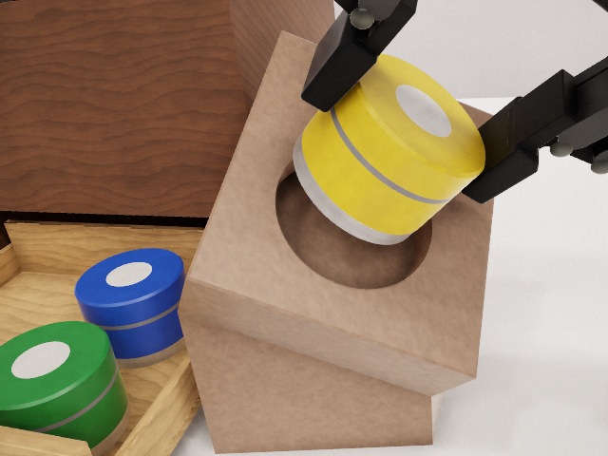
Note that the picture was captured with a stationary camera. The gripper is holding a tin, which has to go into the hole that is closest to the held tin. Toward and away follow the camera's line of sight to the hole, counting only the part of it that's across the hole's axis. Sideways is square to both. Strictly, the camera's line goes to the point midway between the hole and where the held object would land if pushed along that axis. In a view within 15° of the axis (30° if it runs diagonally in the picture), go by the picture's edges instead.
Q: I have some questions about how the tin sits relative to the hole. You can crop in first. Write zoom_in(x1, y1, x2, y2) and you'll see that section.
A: zoom_in(230, 20, 510, 300)
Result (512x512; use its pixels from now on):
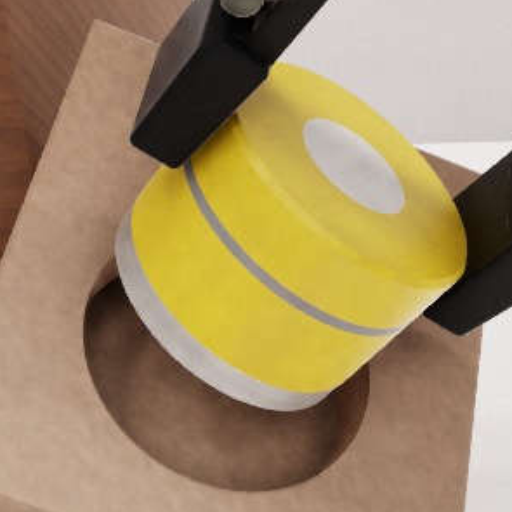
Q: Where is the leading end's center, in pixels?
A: (229, 300)
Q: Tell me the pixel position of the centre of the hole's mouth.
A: (230, 348)
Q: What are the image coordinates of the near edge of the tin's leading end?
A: (186, 369)
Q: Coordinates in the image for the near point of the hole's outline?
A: (153, 459)
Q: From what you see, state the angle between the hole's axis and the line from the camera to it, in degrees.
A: 35°
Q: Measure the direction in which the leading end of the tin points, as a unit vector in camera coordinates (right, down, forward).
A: [-0.52, 0.57, 0.63]
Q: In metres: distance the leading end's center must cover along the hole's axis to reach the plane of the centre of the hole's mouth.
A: 0.0069 m
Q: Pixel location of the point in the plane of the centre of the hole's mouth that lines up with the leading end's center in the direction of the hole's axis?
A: (213, 323)
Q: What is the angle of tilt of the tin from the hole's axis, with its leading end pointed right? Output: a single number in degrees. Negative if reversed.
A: -7
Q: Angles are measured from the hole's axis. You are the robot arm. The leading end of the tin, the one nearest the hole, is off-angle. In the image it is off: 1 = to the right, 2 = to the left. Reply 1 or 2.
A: 2
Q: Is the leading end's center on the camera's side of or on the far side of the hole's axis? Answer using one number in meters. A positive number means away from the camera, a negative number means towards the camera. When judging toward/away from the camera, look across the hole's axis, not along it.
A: 0.0018
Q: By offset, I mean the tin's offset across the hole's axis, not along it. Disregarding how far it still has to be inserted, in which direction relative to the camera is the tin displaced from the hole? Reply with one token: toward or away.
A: away
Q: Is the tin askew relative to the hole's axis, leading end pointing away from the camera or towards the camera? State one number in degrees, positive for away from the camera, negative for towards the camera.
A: -20
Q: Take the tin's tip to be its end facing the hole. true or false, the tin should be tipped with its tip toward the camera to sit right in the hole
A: false
